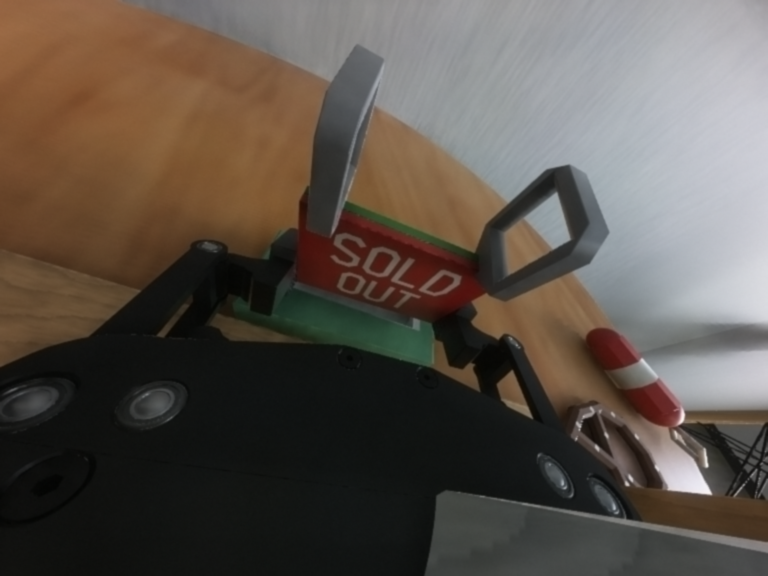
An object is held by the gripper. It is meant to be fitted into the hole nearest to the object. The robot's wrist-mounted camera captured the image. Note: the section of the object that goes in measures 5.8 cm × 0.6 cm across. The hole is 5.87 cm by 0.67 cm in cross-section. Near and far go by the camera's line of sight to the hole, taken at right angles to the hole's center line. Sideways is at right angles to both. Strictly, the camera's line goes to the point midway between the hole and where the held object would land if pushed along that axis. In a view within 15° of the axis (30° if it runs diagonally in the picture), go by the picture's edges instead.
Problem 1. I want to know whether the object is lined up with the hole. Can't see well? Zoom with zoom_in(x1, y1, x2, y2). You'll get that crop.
zoom_in(150, 10, 530, 390)
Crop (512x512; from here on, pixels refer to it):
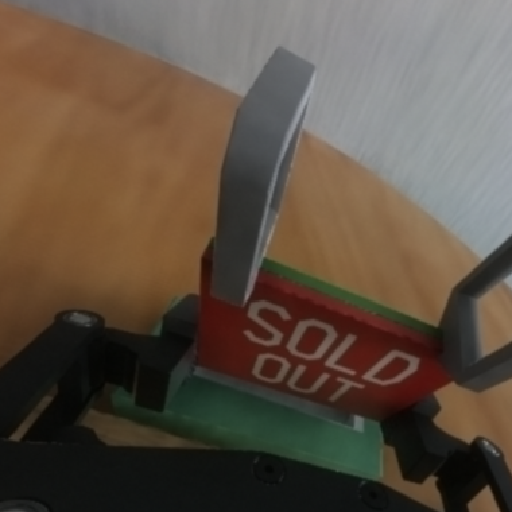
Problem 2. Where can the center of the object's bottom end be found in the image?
[296, 387]
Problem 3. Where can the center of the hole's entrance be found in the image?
[275, 392]
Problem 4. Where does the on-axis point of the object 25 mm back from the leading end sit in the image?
[325, 348]
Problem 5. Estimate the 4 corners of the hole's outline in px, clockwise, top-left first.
[188, 352], [355, 411], [354, 428], [180, 369]
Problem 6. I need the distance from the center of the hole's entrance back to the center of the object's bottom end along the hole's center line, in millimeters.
8
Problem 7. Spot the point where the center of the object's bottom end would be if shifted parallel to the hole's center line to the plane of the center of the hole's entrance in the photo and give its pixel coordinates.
[287, 400]
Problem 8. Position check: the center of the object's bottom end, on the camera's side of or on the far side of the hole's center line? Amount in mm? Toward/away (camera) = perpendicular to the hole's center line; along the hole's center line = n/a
0 mm
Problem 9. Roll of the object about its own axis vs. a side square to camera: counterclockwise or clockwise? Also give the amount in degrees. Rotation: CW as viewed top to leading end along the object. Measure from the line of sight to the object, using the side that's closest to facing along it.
22 degrees counterclockwise
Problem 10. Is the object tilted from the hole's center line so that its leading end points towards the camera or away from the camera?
Away
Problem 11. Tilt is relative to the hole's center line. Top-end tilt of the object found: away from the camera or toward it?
The top end is tilted 9° toward the camera.
